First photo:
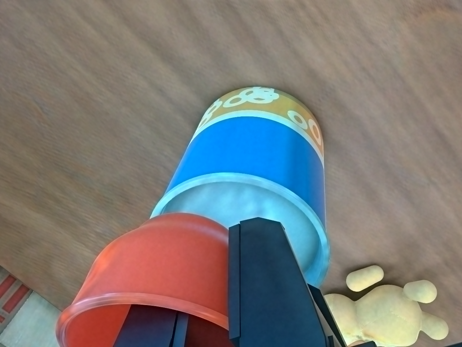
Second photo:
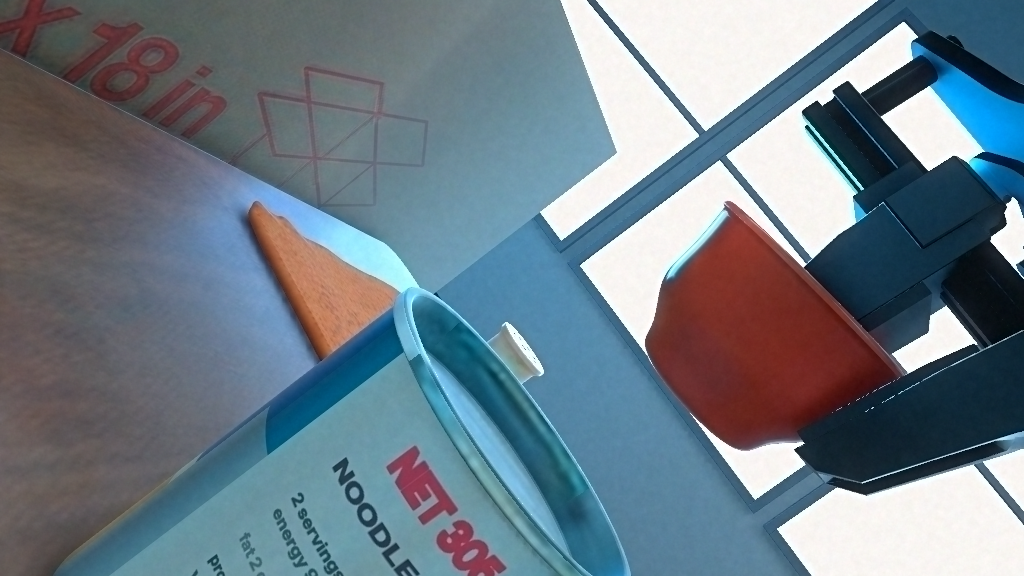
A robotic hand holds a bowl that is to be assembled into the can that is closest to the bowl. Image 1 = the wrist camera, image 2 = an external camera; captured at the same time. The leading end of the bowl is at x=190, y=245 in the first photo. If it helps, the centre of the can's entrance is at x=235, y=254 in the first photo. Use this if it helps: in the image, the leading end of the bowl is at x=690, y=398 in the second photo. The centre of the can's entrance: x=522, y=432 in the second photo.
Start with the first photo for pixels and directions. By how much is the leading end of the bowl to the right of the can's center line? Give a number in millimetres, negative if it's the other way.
-13.9

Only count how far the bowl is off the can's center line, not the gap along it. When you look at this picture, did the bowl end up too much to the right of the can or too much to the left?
left

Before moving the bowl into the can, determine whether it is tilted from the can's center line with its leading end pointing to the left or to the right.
left

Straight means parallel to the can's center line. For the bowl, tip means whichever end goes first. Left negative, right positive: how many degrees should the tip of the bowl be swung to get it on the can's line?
4°
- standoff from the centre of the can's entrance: 26.5 mm
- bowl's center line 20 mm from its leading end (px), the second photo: x=767, y=329
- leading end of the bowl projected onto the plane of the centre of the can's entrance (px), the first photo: x=209, y=190

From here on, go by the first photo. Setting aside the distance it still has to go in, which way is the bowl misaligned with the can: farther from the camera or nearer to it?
Nearer

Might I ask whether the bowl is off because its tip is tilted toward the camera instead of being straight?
Yes
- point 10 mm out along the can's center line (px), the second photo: x=567, y=398
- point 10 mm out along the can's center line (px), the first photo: x=230, y=275
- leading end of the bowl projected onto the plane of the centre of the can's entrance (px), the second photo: x=581, y=476
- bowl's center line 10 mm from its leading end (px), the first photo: x=182, y=276

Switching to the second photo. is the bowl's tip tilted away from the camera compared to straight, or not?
yes
